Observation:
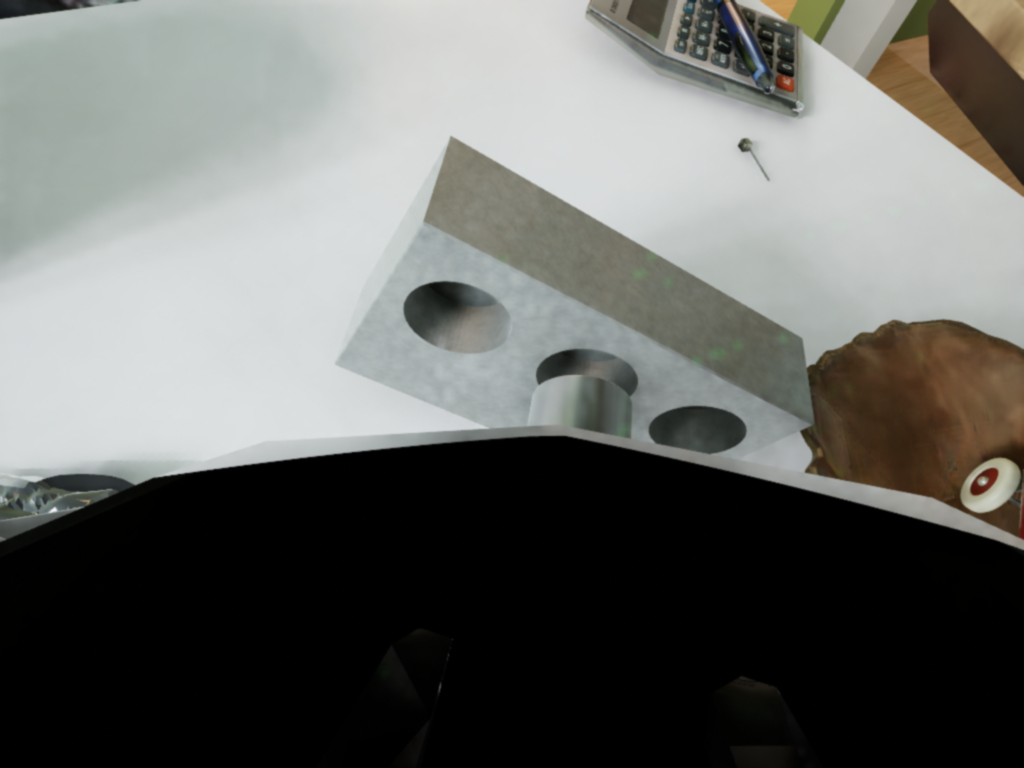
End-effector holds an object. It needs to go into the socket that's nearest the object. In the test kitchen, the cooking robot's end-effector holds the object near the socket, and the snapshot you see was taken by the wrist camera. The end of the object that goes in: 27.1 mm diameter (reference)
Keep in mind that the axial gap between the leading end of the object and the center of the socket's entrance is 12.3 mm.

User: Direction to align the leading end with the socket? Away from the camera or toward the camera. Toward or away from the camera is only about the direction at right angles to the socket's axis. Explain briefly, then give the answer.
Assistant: Leading end at x=581, y=401, socket at x=586, y=380
Gap along the axis ≈ 12.3 mm
Pushed straight in, it lands at x=585, y=364
Its miss has a component of 15.5 px toward the camera
Scale that way ≈ 2.07 px/mm
Offset = 15.5 / 2.07 = 7.5 mm
So: Away
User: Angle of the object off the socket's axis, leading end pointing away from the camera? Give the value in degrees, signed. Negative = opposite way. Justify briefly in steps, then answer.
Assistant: Leading end at x=581, y=401
10 mm back along its center line: x=578, y=434
If it were straight, that would be at x=578, y=433
The difference has a component of 0.6 px away from the camera
At about 1.95 px/mm, that's 0.6 / 1.95 = 0.3 mm
Its back end leans asin(0.3 / 10) = 2° that way, so its leading end points toward the camera
So: -2
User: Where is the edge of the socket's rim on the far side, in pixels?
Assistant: x=583, y=407
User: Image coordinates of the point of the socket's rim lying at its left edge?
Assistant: x=535, y=375
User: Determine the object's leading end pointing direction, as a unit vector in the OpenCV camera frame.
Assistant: [0.15, -0.83, 0.53]
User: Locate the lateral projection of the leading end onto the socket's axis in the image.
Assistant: x=582, y=416
